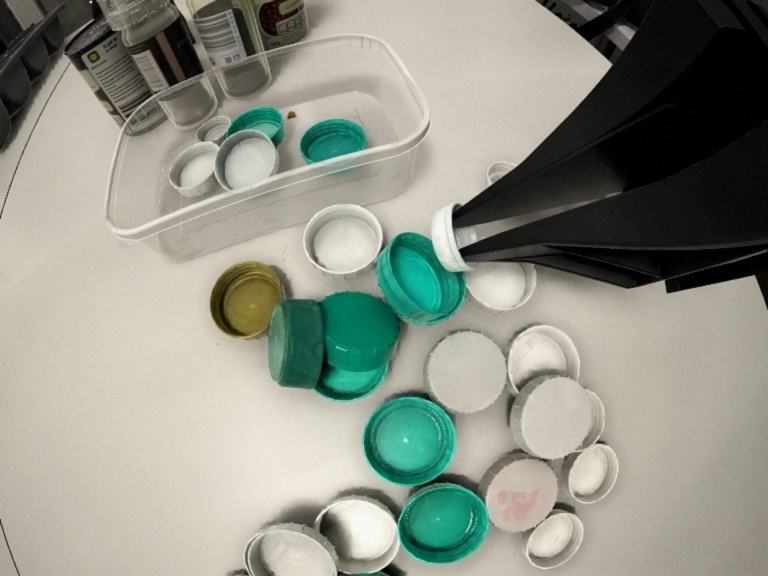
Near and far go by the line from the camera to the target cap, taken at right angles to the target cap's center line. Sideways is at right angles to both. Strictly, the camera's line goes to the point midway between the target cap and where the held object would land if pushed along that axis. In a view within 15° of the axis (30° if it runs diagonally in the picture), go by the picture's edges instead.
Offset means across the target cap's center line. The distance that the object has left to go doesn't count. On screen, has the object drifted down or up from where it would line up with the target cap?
Up
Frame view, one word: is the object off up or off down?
up
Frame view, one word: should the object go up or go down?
down
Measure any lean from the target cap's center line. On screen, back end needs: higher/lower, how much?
Higher, 20°
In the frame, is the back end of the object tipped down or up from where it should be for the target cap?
down
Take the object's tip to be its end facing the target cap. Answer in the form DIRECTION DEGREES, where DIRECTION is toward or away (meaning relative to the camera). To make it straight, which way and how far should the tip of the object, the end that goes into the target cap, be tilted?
away 7
